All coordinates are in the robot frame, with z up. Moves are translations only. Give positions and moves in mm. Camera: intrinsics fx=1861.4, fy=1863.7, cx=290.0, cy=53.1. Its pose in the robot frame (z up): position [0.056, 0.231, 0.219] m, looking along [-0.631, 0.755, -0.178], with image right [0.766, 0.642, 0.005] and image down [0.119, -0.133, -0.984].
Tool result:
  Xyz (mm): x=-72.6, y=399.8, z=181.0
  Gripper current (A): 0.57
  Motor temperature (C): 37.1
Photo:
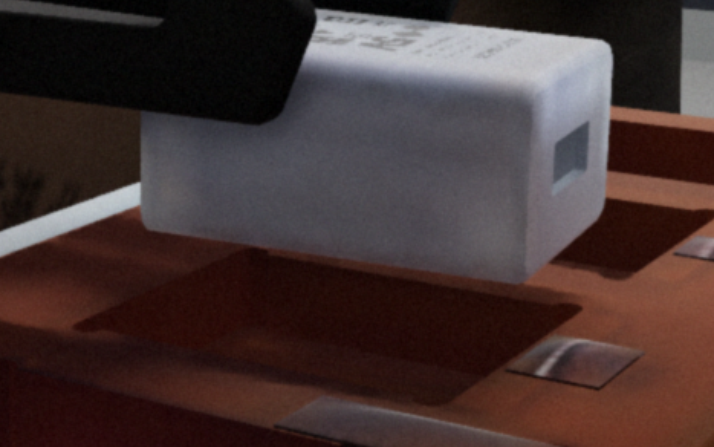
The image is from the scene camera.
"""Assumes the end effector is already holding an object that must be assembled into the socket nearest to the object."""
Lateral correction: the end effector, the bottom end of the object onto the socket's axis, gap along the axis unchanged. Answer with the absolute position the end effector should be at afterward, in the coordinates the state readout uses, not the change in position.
x=-71.4, y=389.5, z=181.0
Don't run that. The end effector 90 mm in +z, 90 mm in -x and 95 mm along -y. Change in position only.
x=-90.0, y=-95.0, z=90.0
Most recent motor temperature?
37.1 C
